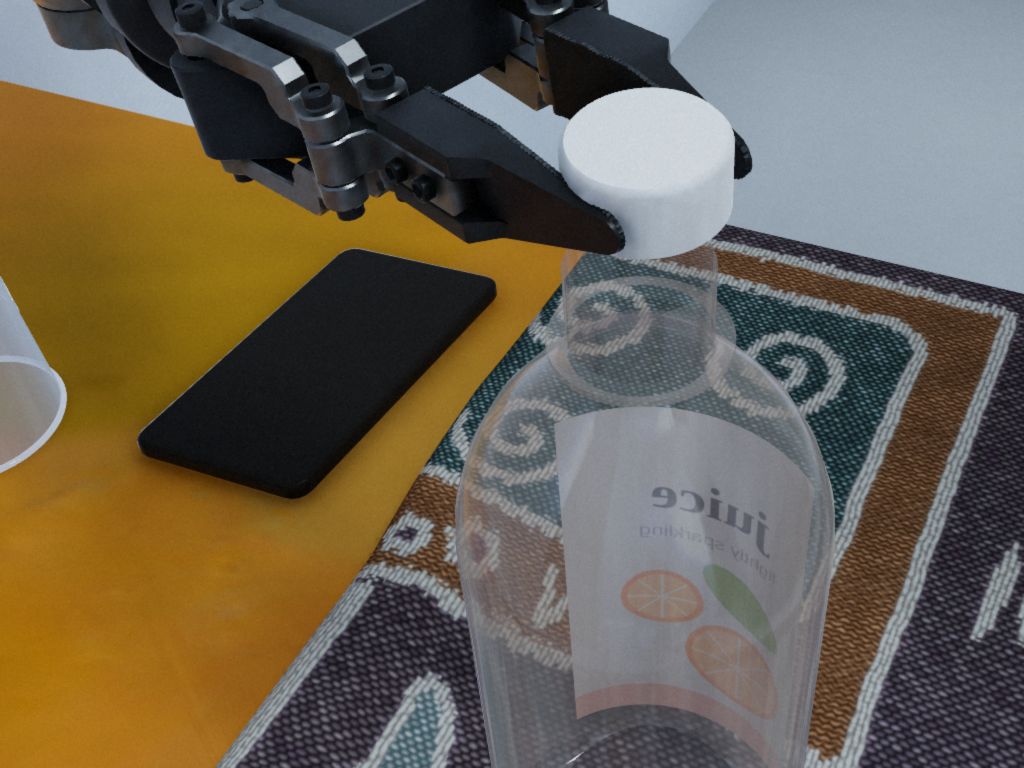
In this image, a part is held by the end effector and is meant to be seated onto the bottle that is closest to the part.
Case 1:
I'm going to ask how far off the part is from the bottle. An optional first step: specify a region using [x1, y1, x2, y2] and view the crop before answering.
[510, 30, 920, 440]
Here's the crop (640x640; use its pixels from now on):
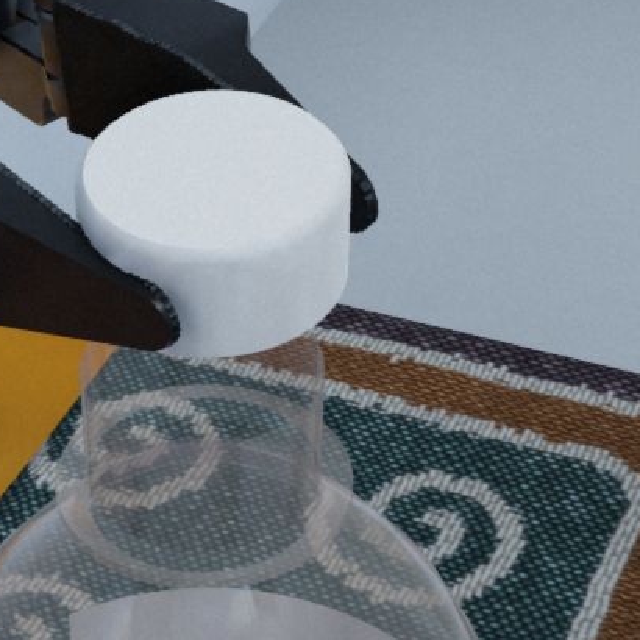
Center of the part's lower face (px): (214,268)
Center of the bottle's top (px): (201,471)
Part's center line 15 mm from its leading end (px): (211,169)
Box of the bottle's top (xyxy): [54, 378, 350, 574]
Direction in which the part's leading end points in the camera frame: [0.10, 0.67, 0.74]

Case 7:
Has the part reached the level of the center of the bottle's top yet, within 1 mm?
No
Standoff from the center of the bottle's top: 20 mm
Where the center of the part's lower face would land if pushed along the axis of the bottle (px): (215,396)

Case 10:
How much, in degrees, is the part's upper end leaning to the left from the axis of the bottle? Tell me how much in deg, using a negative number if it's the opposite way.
+1

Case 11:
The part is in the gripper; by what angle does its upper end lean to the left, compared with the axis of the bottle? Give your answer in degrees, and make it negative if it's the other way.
+1

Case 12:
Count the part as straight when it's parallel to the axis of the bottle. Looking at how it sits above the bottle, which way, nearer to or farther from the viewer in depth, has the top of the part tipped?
Toward the viewer

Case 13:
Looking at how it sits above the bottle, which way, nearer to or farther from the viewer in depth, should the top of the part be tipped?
Away from the viewer

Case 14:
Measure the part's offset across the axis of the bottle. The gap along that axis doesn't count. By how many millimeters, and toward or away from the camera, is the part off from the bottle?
15 mm away from the camera.

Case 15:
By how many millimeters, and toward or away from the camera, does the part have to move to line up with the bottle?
15 mm toward the camera.
